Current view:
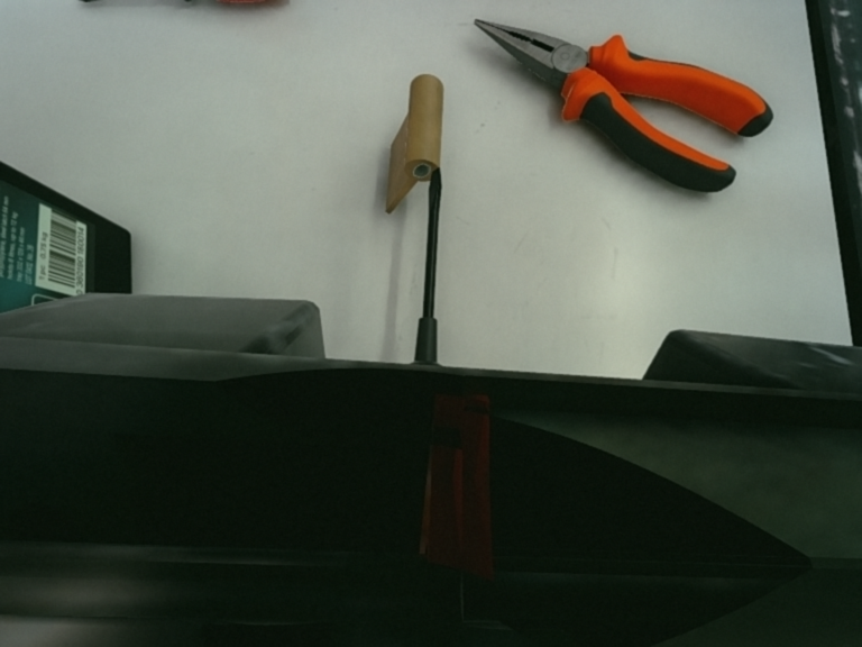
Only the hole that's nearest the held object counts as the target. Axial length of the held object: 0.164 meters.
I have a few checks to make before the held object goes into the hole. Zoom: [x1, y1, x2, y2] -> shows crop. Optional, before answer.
[380, 110, 500, 230]
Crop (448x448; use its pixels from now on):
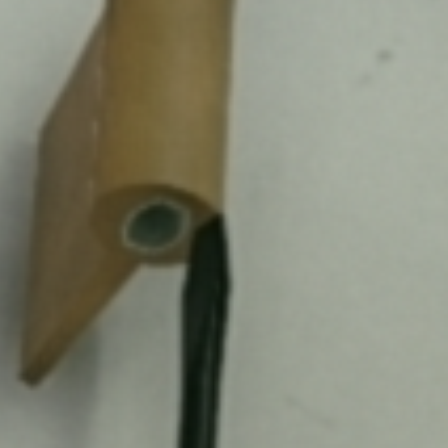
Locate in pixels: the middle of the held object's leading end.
(209, 223)
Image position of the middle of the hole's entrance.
(155, 227)
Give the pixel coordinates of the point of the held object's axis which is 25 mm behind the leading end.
(198, 419)
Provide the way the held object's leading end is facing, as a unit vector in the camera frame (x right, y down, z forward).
[0.05, -0.98, 0.20]
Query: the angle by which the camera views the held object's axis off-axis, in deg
54.4 degrees
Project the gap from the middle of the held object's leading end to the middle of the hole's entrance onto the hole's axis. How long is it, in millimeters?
1.7 mm
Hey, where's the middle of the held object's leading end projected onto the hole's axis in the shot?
(154, 239)
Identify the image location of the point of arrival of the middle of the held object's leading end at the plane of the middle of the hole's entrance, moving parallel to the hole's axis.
(210, 210)
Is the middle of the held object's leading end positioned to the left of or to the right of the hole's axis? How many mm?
right, 6.3 mm
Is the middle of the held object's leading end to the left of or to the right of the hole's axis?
right
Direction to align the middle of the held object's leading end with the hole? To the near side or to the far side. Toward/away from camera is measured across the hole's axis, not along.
far side
